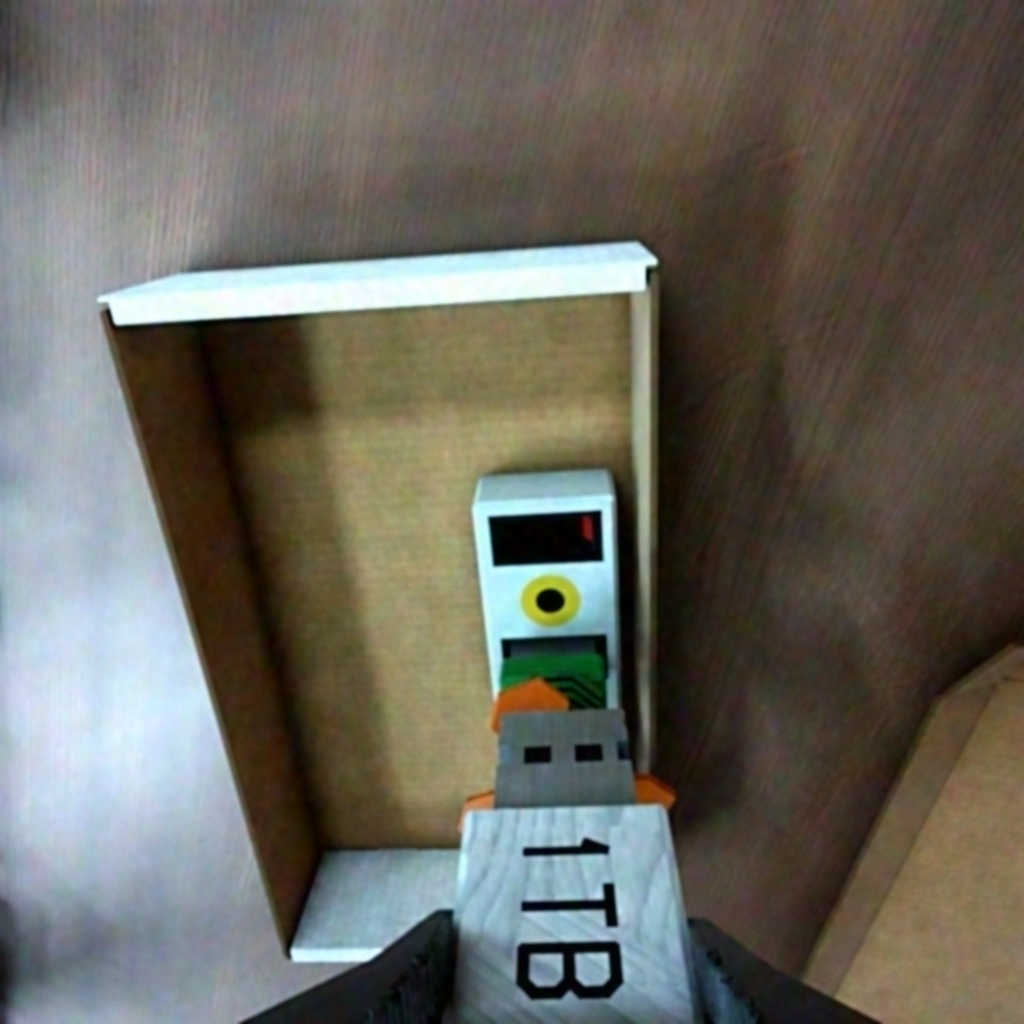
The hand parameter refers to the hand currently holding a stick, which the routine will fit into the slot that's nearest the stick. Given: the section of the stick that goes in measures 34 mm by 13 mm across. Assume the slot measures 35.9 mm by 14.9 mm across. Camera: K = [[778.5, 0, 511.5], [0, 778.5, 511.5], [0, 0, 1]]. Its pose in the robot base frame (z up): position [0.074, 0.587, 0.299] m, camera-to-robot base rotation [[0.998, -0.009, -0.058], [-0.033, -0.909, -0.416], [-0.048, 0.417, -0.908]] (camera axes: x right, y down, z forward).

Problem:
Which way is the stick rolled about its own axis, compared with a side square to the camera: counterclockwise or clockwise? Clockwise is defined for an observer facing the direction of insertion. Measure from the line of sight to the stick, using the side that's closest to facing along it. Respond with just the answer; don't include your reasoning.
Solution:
Counterclockwise
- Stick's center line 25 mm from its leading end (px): (565, 793)
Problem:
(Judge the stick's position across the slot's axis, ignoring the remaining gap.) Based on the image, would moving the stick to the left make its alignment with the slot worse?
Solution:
No
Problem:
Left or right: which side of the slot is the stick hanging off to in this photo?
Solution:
right
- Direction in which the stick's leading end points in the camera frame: [0.04, -0.43, 0.90]
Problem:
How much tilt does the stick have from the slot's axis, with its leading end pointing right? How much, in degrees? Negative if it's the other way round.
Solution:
-0.7
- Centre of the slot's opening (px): (546, 539)
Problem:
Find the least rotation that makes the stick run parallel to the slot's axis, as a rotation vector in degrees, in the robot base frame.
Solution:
[-1, -1, 0]
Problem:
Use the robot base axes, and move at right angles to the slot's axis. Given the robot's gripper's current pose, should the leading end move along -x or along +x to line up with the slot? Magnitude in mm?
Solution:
-x, 5 mm
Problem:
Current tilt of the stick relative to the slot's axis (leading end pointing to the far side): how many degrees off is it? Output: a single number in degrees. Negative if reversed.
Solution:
-1.1
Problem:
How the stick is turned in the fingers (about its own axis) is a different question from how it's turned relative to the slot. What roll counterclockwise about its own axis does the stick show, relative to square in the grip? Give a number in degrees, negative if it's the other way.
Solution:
1.2
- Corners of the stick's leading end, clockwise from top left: (501, 710), (622, 705), (623, 740), (505, 745)
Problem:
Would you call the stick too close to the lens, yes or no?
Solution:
No
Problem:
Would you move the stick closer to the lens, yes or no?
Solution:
Yes
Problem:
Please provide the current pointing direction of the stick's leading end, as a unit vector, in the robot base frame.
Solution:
[-0.01, 0.02, -1.00]
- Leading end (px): (562, 725)
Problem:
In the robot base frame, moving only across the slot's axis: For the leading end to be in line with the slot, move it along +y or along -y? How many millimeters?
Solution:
+y, 12 mm
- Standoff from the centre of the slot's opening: 92 mm
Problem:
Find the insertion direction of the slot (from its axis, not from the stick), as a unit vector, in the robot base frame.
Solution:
[0.00, 0.00, -1.00]
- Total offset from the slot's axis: 13 mm
